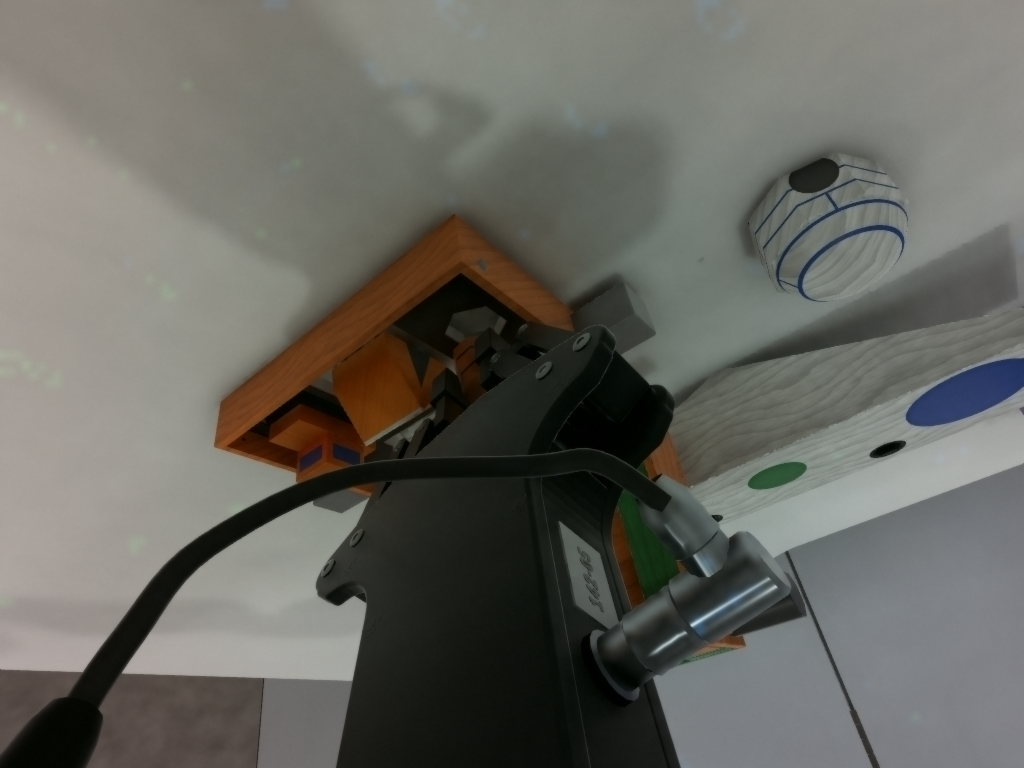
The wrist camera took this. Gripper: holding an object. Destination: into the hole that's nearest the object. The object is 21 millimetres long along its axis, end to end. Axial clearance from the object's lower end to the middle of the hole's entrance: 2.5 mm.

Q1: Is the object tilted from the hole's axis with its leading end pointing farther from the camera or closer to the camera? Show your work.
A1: Leading end at [475, 354]
10 mm back along its center line: [481, 371]
If it were straight, that would be at [479, 378]
The difference has a component of 5.2 px closer to the camera
At about 1.84 px/mm, that's 5.2 / 1.84 = 2.8 mm
Its back end leans asin(2.8 / 10) = 16° that way, so its leading end points farther from the camera
=> Farther
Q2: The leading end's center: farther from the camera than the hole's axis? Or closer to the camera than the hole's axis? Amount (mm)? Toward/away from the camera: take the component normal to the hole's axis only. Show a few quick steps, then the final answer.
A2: Leading end at [475, 354], hole at [475, 328]
Gap along the axis ≈ 2.5 mm
Pushed straight in, it lands at [474, 348]
Its miss has a component of 19.9 px farther from the camera
Scale that way ≈ 1.95 px/mm
Offset = 19.9 / 1.95 = 10.2 mm
=> Farther, 10.2 mm
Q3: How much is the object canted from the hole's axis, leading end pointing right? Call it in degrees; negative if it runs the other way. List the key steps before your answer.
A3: Leading end at [475, 354]
10 mm back along its center line: [481, 371]
If it were straight, that would be at [479, 378]
The difference has a component of 3.4 px right
At about 3.1 px/mm, that's 3.4 / 3.1 = 1.1 mm
Its back end leans asin(1.1 / 10) = 6° that way, so its leading end points left
=> -6
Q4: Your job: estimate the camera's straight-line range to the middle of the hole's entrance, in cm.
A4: 19.8 cm
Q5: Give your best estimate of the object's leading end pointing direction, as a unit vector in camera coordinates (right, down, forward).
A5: [-0.24, -0.59, 0.77]
